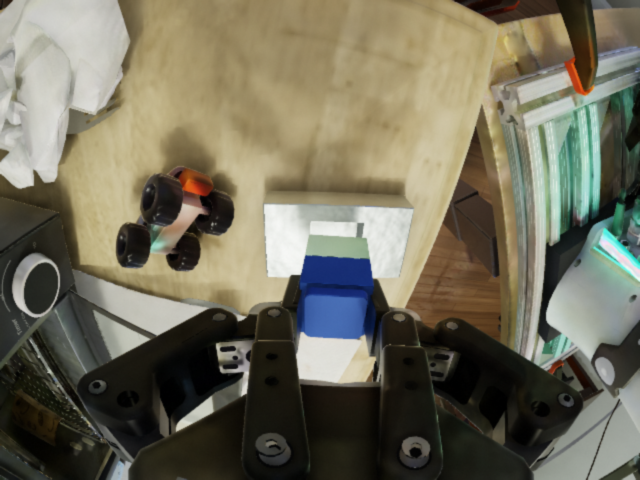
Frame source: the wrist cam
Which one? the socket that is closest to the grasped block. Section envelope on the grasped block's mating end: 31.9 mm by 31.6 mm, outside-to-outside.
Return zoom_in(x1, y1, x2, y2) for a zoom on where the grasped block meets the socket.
zoom_in(250, 170, 420, 340)
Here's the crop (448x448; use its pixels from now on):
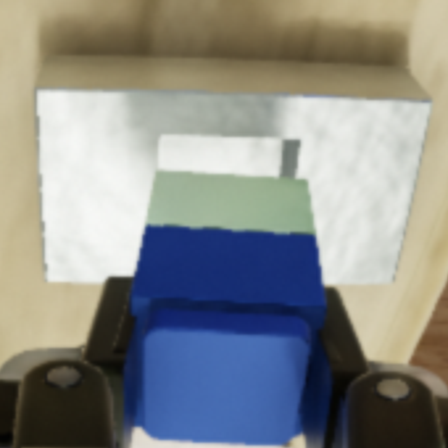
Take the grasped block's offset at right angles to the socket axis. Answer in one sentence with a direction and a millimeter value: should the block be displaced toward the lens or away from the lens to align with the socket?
It should be displaced 3 mm away from the lens.
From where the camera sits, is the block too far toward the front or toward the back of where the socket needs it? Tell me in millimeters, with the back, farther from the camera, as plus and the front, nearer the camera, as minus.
-3 mm
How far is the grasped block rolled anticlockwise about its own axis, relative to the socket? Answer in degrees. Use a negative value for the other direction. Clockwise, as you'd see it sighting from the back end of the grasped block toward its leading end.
+1
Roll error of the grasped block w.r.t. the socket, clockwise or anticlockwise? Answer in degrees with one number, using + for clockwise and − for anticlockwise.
-1
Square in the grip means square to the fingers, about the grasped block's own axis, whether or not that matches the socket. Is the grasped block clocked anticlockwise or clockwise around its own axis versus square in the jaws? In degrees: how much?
0°
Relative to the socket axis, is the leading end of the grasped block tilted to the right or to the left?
right
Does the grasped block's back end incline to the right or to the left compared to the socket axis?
left
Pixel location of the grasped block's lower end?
(227, 238)
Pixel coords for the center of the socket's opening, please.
(226, 199)
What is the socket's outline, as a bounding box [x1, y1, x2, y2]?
[155, 135, 301, 256]
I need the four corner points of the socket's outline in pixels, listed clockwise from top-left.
(159, 135), (301, 138), (285, 256), (155, 255)
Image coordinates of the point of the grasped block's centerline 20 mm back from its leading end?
(227, 296)
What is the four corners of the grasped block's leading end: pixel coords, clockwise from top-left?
(155, 168), (309, 177), (291, 299), (153, 292)
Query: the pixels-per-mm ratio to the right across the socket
4.2
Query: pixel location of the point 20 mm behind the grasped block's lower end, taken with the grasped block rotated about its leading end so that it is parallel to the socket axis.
(237, 294)
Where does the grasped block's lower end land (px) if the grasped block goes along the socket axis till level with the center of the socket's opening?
(218, 188)
